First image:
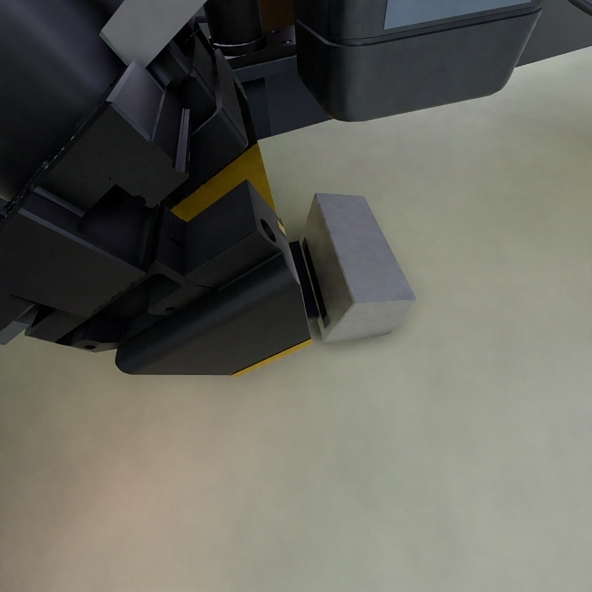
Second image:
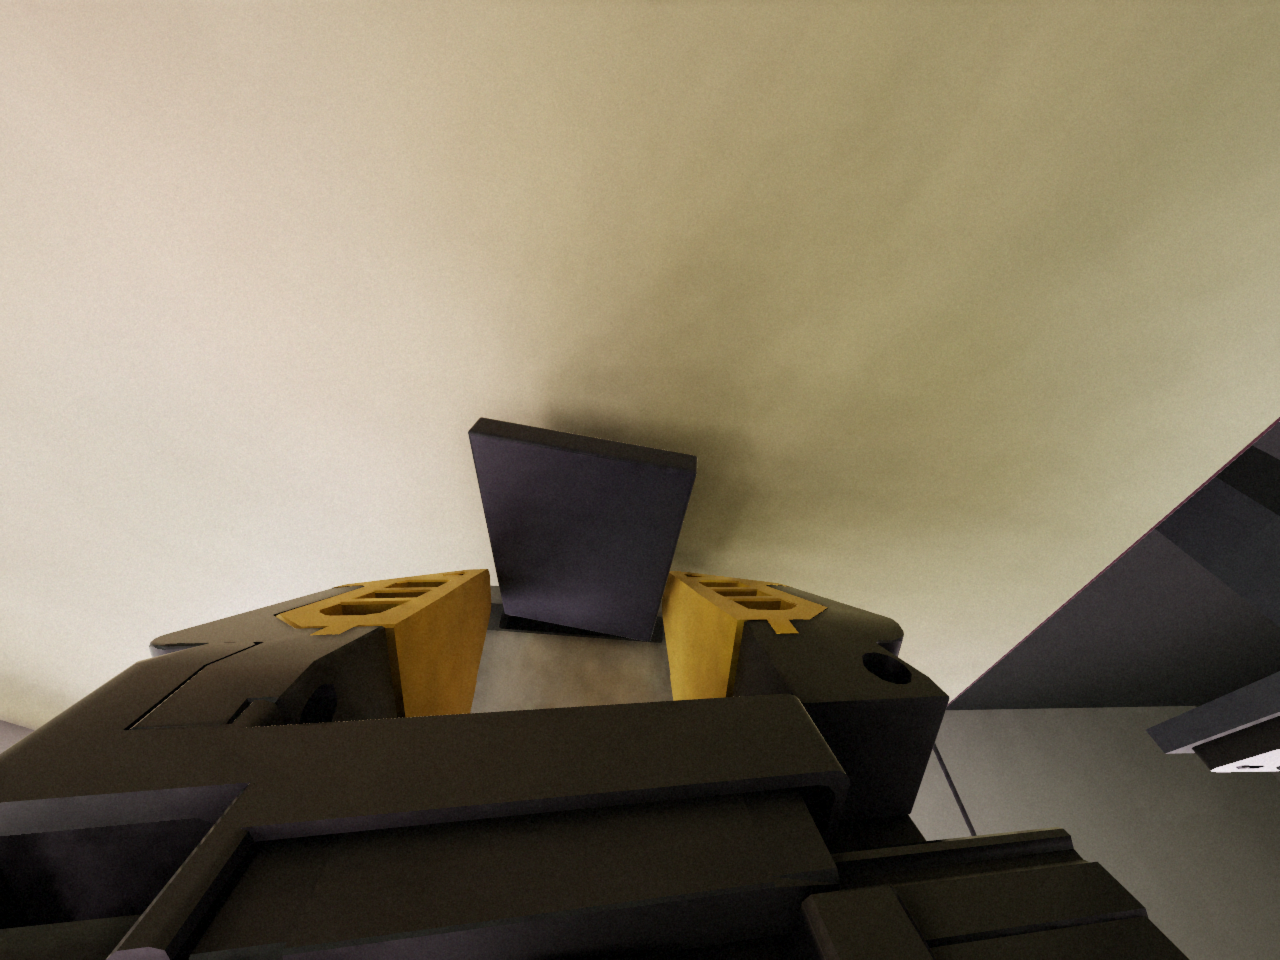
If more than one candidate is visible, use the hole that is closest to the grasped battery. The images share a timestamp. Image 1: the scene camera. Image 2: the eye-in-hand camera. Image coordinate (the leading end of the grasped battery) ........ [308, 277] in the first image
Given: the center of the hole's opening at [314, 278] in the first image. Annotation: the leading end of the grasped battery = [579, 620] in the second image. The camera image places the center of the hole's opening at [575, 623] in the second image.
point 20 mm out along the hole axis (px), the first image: [279, 279]
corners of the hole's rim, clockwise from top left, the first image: [306, 242], [327, 313], [322, 320], [303, 250]
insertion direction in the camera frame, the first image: [0.96, -0.05, 0.28]
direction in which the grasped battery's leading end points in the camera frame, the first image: [0.98, -0.21, 0.06]
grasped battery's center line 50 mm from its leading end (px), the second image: [582, 513]
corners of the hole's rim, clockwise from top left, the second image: [503, 606], [648, 618], [648, 639], [498, 628]
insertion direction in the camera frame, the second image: [-0.13, 0.54, 0.83]
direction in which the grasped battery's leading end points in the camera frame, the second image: [-0.12, 0.75, 0.66]
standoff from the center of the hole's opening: 2.9 mm
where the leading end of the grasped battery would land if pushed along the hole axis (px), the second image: [579, 622]
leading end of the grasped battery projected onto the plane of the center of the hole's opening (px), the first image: [313, 277]
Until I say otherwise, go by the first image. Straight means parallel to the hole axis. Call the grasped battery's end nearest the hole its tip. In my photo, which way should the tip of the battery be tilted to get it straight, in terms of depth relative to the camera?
Away from the camera
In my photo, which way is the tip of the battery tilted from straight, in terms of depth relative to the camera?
Toward the camera
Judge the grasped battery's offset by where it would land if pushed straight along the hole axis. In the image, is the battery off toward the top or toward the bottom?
Top
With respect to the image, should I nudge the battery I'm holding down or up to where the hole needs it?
down
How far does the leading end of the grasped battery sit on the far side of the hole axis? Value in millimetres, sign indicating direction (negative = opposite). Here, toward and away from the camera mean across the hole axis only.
0.9
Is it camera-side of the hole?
No.
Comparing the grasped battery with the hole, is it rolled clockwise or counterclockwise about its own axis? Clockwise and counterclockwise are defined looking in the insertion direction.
clockwise
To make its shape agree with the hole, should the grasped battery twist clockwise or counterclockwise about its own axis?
counterclockwise
